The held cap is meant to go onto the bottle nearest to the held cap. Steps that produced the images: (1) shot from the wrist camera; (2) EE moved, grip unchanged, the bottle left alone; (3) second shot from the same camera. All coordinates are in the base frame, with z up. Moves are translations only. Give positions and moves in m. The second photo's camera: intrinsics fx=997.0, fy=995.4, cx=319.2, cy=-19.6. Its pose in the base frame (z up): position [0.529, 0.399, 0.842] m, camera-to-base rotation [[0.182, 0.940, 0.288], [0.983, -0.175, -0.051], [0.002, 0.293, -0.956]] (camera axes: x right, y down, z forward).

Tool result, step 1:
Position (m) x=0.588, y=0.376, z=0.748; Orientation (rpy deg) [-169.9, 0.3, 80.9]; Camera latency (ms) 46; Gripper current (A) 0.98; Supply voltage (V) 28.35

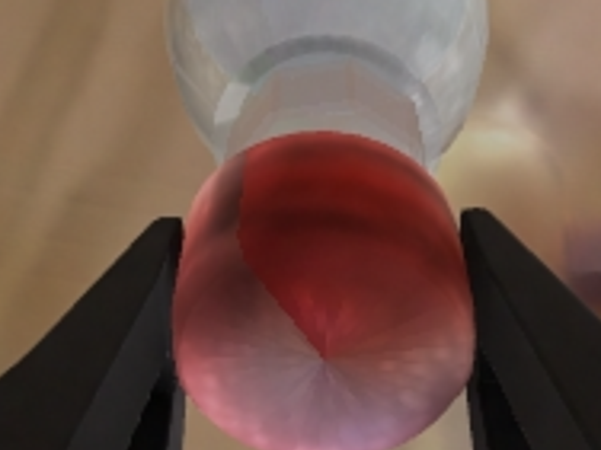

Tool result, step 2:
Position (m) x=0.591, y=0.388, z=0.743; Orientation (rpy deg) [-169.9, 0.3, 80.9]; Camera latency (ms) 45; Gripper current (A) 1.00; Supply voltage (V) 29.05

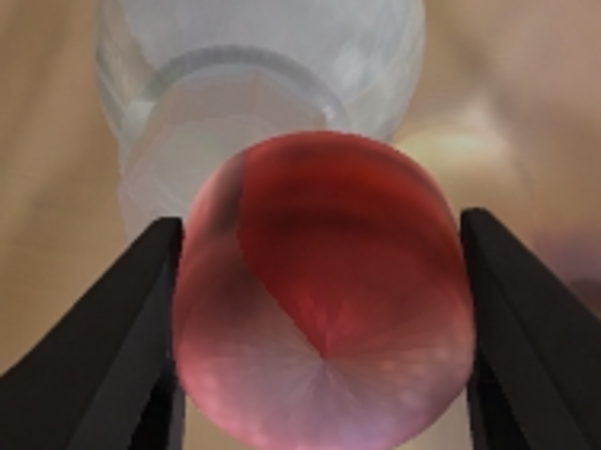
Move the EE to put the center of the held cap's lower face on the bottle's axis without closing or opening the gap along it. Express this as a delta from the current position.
x=-0.004, y=-0.011, z=0.000

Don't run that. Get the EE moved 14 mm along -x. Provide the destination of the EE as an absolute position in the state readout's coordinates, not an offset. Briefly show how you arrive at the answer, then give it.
Now at x=0.591, y=0.388, z=0.743
Move by x=-0.014, y=0.000, z=0.000
x: 0.591 - 0.014 = 0.577
y: 0.388 + 0.000 = 0.388
z: 0.743 + 0.000 = 0.743
So: x=0.577, y=0.388, z=0.743
